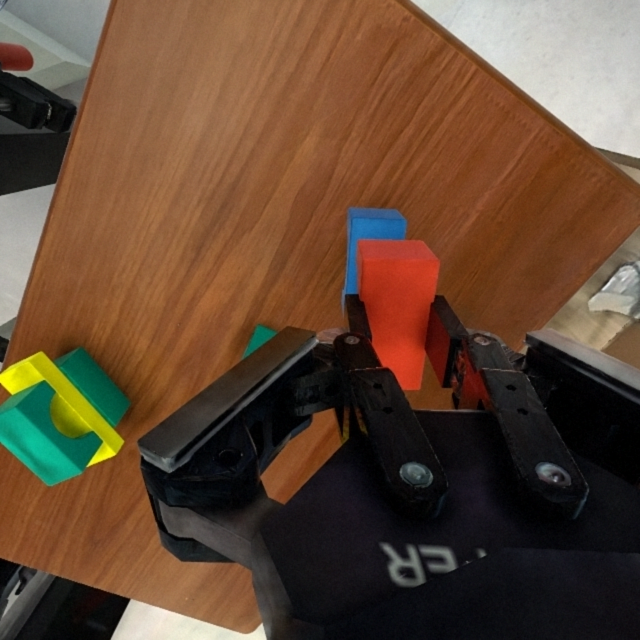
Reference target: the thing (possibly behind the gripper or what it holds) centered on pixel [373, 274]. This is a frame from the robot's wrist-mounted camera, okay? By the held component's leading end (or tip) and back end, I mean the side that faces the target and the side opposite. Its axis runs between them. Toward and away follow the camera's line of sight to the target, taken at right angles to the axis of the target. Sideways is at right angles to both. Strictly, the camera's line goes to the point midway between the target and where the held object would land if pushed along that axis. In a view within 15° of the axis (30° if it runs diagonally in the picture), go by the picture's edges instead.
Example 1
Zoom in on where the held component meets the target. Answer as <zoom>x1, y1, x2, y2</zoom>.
<zoom>240, 120, 500, 380</zoom>
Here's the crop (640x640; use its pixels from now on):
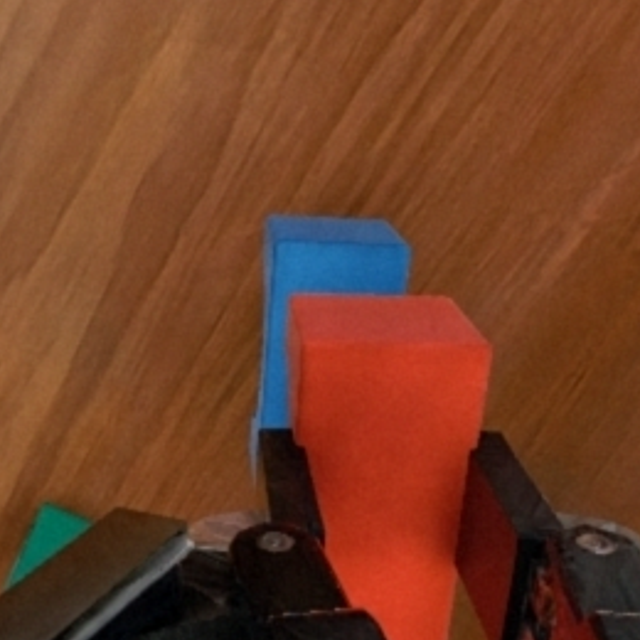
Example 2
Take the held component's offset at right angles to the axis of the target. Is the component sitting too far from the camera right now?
Yes
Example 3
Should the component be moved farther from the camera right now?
No
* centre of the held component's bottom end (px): (354, 446)
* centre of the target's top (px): (329, 381)
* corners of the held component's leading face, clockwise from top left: (287, 291), (451, 294), (412, 581), (270, 578)
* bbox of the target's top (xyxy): [255, 240, 413, 505]
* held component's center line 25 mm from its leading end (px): (374, 506)
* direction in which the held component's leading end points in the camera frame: [0.01, -0.44, 0.90]
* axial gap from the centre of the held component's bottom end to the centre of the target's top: 31.0 mm
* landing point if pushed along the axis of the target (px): (334, 391)
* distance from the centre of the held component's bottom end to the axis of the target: 2.6 mm
